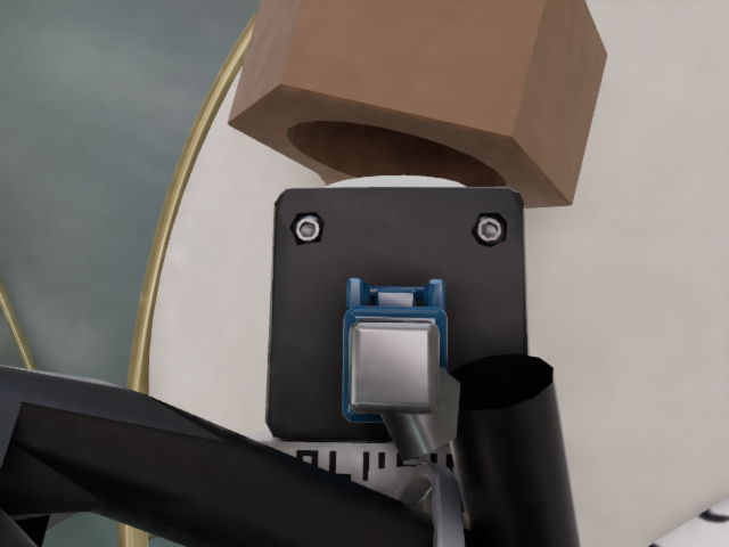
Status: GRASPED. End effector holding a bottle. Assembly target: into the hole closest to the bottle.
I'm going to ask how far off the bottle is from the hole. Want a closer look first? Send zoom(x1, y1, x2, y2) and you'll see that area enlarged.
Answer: zoom(220, 0, 580, 360)
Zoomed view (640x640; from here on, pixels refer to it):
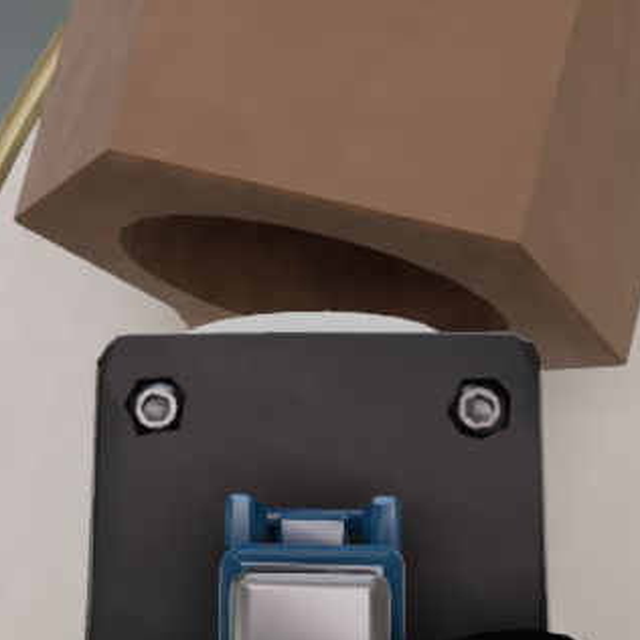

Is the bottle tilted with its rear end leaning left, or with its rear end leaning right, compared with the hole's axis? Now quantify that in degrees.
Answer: right, 14°

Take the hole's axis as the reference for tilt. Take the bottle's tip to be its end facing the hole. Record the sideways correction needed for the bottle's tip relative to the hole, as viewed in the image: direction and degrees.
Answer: Right, 14°
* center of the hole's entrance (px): (312, 293)
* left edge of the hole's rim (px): (119, 244)
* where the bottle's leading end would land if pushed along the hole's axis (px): (318, 310)
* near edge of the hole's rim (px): (325, 234)
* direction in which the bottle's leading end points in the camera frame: [0.00, -1.00, 0.08]
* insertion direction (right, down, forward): [0.25, -0.97, 0.06]

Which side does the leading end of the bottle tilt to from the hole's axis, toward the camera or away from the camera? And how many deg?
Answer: away, 1°
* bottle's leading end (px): (309, 343)

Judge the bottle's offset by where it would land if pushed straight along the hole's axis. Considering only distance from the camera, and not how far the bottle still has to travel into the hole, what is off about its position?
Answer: It is too far from the camera

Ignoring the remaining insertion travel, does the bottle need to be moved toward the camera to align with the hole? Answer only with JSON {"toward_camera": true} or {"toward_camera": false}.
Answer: {"toward_camera": true}
